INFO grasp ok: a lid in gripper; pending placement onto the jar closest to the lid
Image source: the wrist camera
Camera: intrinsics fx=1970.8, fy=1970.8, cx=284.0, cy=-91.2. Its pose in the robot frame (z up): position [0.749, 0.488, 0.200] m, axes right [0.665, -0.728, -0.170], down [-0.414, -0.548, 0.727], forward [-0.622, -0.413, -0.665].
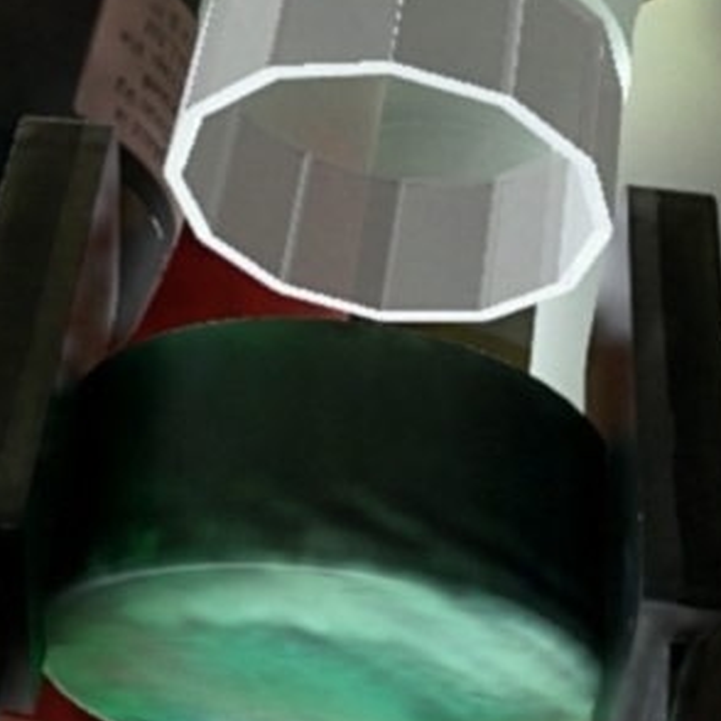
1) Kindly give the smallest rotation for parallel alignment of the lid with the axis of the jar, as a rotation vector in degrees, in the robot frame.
[-4, -2, 0]
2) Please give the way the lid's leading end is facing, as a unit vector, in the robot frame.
[-0.04, 0.06, -1.00]
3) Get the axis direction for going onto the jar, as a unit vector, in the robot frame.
[0.00, 0.00, -1.00]
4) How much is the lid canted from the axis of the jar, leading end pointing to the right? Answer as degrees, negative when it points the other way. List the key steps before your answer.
Leading end at (335, 454)
10 mm back along its center line: (324, 584)
If it were straight, that would be at (314, 581)
The difference has a component of 10.1 px to the right
At about 13.98 px/mm, that's 10.1 / 13.98 = 0.7 mm
Its back end leans asin(0.7 / 10) = 4° that way, so its leading end points to the left
Final answer: -4
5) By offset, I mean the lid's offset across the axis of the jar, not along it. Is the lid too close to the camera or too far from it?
Too far
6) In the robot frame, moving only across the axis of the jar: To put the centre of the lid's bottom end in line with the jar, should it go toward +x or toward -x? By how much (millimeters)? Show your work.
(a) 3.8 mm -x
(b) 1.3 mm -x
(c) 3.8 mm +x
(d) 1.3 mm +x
Move to the right ≈ 0.6 mm, along [0.63, -0.78, 0.00]
Move away from the viewer ≈ -4.4 mm, along [-0.78, -0.63, 0.00]
x: 0.6 × 0.63 + -4.4 × -0.78 = 3.8 mm
Final answer: c
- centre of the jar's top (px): (385, 201)
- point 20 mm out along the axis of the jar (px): (348, 426)
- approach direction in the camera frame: [0.17, -0.73, 0.67]
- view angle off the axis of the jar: 56 deg
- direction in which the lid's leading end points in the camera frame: [0.10, -0.74, 0.66]
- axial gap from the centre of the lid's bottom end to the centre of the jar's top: 20.2 mm
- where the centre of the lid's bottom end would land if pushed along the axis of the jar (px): (373, 229)
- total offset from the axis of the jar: 4.4 mm
